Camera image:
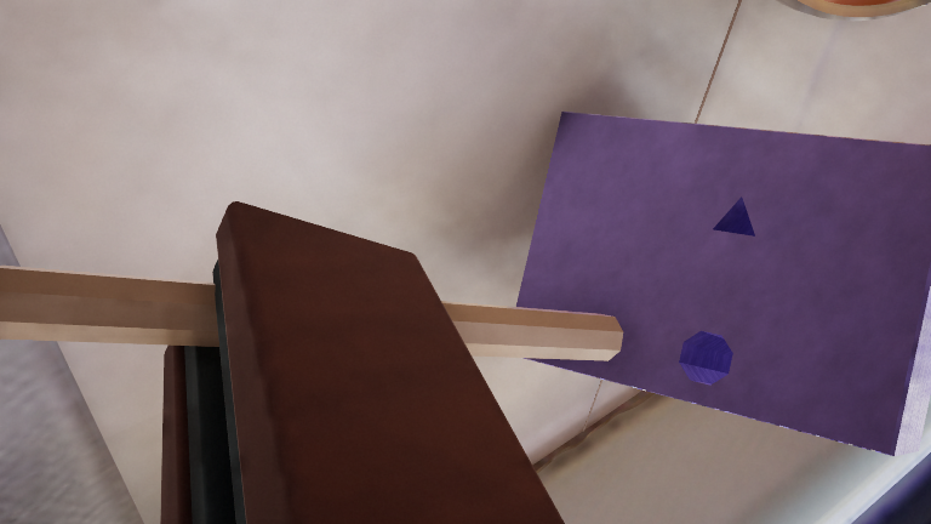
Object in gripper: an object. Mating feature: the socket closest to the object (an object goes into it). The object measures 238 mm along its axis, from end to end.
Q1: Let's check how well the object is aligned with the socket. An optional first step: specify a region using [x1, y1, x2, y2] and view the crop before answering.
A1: [500, 190, 830, 520]
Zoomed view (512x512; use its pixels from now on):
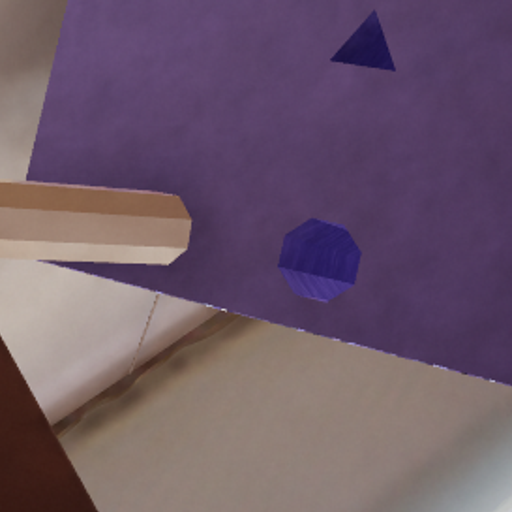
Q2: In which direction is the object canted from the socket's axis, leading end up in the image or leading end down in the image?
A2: Up
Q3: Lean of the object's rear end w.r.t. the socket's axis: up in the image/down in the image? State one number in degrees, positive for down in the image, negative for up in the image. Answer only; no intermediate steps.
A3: 7
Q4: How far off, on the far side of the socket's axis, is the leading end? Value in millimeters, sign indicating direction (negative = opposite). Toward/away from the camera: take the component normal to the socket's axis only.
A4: 6.8
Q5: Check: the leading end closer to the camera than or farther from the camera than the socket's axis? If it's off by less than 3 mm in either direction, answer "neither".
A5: Farther
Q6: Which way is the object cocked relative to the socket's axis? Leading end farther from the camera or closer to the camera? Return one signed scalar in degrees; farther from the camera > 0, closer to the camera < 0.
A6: -16
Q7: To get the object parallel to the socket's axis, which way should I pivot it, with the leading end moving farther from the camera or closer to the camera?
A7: Farther
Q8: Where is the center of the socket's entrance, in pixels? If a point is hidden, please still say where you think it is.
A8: (319, 259)
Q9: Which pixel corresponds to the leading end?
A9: (162, 227)
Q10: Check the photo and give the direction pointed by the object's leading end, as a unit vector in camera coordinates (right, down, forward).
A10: [0.74, 0.09, 0.67]
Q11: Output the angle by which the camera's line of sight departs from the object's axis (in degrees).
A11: 39 degrees
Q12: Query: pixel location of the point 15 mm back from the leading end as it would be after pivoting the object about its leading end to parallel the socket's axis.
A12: (95, 210)
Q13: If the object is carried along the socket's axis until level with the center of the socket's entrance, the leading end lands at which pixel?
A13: (256, 251)
